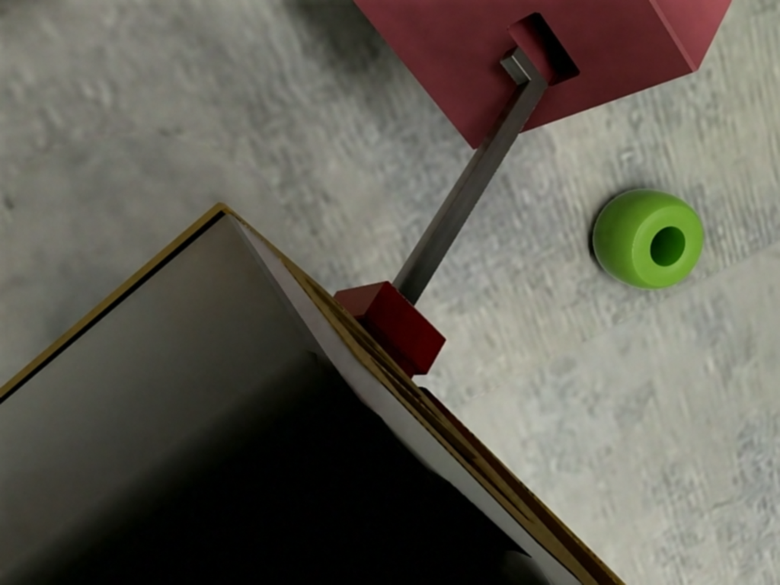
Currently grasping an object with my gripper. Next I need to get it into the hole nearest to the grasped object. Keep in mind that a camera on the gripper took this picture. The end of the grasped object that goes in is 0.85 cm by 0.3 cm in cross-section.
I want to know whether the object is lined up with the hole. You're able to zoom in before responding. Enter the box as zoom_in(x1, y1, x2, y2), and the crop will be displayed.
zoom_in(390, 0, 640, 250)
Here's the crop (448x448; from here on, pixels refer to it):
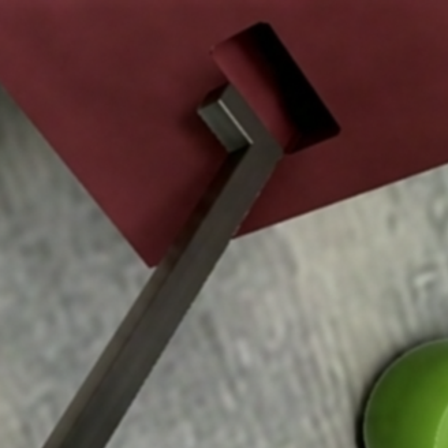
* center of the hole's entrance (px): [275, 90]
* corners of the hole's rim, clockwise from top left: [206, 49], [265, 19], [343, 132], [284, 156]
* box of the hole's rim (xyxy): [206, 19, 343, 156]
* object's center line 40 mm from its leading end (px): [42, 442]
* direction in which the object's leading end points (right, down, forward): [0.48, -0.75, 0.45]
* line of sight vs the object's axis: 44°
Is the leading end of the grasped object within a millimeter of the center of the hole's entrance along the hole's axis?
yes
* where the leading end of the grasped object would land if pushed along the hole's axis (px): [249, 118]
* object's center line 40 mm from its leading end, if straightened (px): [39, 439]
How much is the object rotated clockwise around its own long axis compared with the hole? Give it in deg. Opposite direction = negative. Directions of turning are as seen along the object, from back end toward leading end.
-1
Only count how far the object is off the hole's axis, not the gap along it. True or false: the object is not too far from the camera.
False
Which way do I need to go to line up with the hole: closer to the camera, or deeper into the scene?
Closer to the camera.
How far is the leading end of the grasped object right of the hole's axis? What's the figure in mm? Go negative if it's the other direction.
-0.6
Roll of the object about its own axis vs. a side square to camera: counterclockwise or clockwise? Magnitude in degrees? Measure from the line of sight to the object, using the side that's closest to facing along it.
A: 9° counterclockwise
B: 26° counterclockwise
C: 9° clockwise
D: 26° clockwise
D
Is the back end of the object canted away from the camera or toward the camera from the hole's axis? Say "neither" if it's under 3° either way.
neither
